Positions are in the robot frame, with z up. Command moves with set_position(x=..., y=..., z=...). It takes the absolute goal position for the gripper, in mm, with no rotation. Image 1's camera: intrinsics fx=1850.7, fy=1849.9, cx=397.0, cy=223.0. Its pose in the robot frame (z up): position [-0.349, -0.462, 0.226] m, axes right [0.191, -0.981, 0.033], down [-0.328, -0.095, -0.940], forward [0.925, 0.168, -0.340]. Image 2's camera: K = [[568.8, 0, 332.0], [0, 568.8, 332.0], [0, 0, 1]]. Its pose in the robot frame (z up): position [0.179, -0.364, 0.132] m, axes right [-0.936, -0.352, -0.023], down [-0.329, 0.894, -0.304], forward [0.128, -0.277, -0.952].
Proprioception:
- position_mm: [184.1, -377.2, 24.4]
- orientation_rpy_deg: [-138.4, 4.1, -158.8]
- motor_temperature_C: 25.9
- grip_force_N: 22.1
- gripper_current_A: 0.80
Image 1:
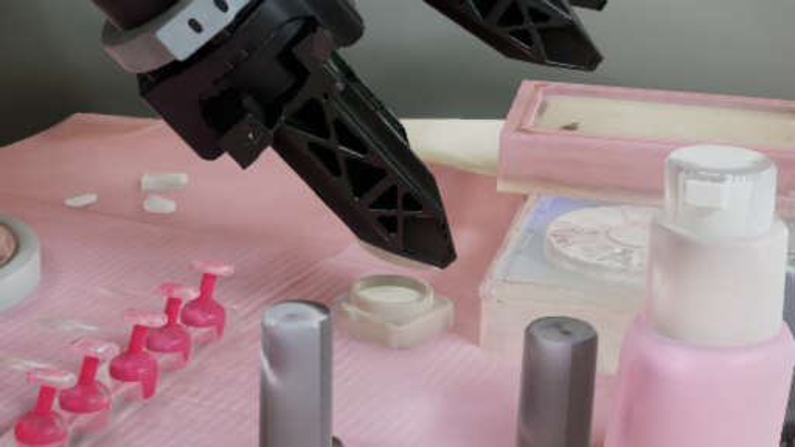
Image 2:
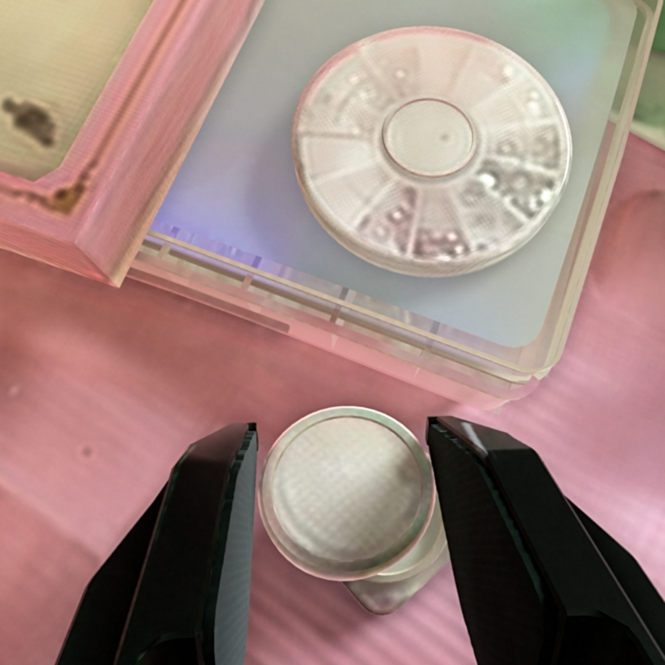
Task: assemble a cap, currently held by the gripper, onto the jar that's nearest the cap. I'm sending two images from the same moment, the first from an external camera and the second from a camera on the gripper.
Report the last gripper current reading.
0.80 A
